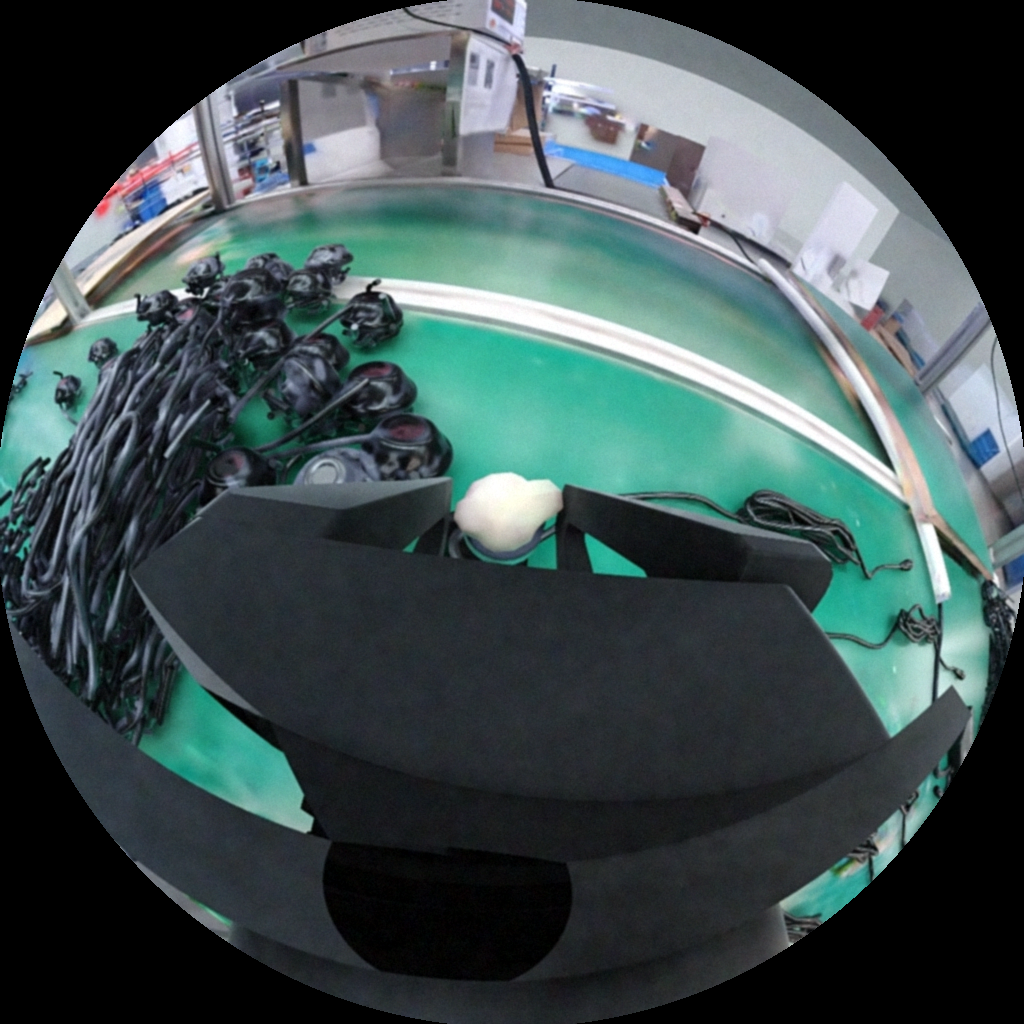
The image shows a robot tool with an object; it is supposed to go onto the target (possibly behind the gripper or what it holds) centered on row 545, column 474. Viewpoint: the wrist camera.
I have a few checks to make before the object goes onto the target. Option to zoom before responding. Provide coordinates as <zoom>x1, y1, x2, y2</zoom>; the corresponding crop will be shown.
<zoom>390, 440, 560, 610</zoom>
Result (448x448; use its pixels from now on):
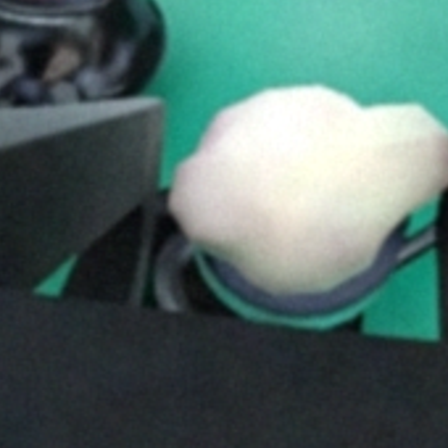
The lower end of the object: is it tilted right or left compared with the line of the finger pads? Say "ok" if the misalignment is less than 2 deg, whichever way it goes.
ok
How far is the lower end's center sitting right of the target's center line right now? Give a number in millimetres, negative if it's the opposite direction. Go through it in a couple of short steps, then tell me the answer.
Lower end at [296, 229], target at [223, 278]
Gap along the axis ≈ 13.4 mm
Pushed straight on, it lands at [287, 268]
Its miss has a component of 61.9 px right
Scale that way ≈ 7.66 px/mm
Offset = 61.9 / 7.66 = 8.1 mm
Answer: 8.1
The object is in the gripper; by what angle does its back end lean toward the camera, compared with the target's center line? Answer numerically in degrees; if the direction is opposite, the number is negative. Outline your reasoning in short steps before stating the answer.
If it were straight, the object would be seen about 24° from end-on
It's seen about 23° from end-on
Its back end leans 24 - 23 = 1° toward the camera, so its lower end points away from the camera
Answer: 1
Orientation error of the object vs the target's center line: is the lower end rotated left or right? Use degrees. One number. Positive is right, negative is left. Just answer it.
0
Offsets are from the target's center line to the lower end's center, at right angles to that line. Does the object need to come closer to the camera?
Yes.
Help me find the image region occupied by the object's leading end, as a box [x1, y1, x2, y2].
[190, 135, 400, 331]
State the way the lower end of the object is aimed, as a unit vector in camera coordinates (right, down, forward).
[-0.11, 0.41, 0.90]
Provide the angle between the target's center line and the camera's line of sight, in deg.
20 deg
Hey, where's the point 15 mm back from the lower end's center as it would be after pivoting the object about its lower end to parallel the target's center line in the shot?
[309, 172]
